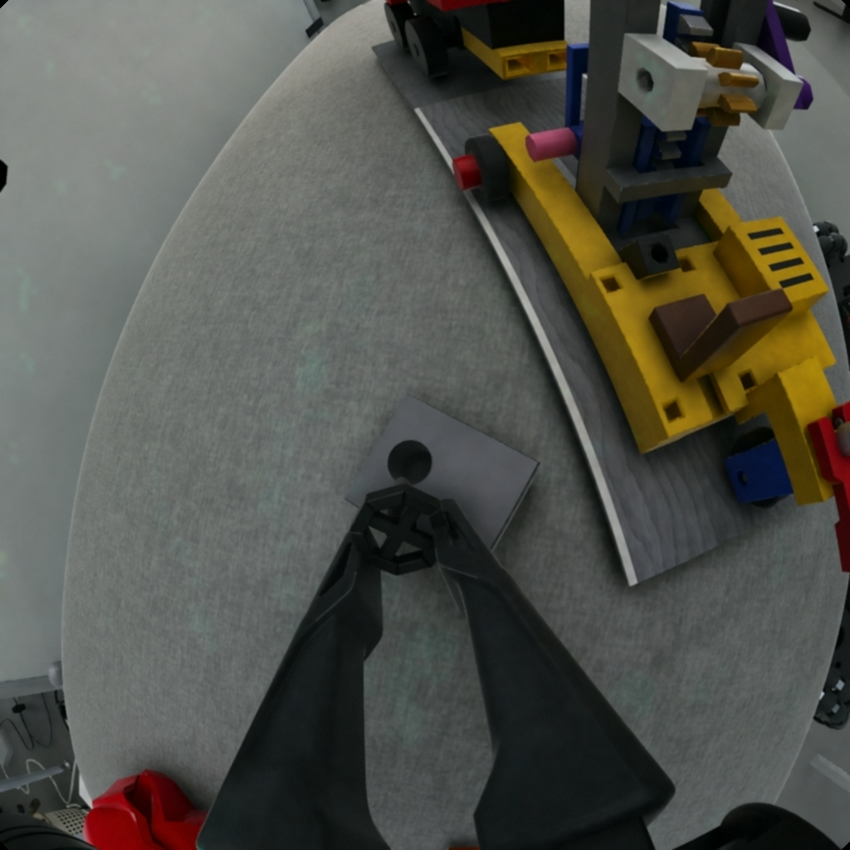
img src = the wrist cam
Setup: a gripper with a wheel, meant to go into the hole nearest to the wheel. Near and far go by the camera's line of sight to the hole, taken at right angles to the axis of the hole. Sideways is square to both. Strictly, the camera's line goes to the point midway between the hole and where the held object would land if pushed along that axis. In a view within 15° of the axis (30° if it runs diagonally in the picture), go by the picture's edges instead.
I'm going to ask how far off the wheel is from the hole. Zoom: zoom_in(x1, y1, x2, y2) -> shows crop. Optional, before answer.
zoom_in(320, 400, 480, 560)
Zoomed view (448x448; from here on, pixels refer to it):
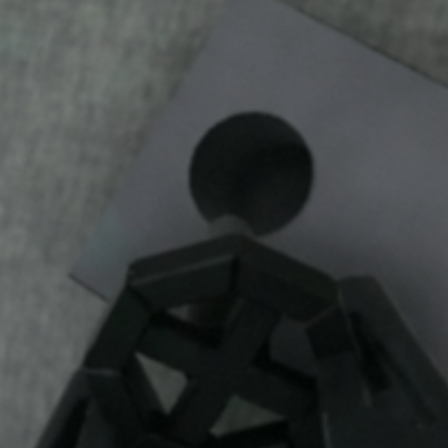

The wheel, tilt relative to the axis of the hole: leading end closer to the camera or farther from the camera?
farther

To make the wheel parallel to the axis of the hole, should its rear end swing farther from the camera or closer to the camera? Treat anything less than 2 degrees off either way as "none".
farther
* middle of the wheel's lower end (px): x=229, y=226
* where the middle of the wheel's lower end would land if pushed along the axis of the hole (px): x=238, y=230

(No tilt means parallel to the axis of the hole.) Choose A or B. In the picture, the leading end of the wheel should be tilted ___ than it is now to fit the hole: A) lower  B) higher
A

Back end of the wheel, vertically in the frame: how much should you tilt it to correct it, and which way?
21°, up
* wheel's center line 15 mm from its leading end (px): x=226, y=300

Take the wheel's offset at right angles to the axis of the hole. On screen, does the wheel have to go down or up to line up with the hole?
Up

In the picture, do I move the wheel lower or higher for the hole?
Move it higher in the picture.
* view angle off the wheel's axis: 25 degrees
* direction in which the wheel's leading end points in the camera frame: [-0.04, -0.29, 0.95]
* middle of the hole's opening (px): x=250, y=174
